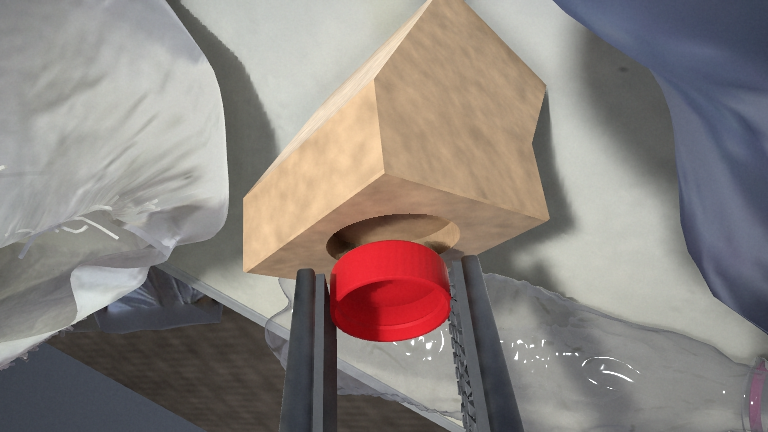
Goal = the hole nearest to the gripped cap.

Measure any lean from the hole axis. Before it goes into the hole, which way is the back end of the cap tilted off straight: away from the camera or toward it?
The back end is tilted 16° toward the camera.

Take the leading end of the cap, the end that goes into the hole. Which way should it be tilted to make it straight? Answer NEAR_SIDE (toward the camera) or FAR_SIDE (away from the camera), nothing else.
NEAR_SIDE

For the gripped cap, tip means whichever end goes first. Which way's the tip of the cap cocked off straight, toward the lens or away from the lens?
Away

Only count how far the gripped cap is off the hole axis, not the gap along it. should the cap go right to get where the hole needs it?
yes

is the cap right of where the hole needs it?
no

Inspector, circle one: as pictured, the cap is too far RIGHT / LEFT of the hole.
Left
